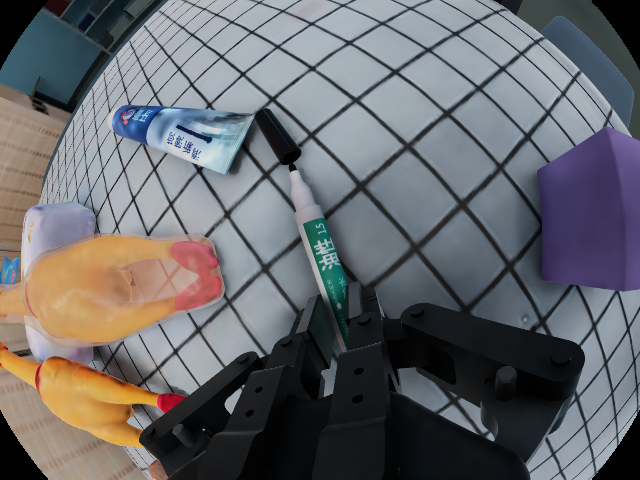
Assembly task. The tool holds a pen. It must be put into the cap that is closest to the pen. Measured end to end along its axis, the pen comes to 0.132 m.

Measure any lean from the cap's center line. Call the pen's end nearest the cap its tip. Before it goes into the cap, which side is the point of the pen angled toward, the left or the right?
It's angled toward the right.
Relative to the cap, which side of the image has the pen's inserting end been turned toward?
Right
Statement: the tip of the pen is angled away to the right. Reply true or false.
true
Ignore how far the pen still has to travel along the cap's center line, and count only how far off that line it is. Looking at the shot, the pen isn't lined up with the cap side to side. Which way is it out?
Left
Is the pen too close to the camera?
Yes.
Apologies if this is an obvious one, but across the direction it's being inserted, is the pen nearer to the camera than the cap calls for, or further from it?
nearer
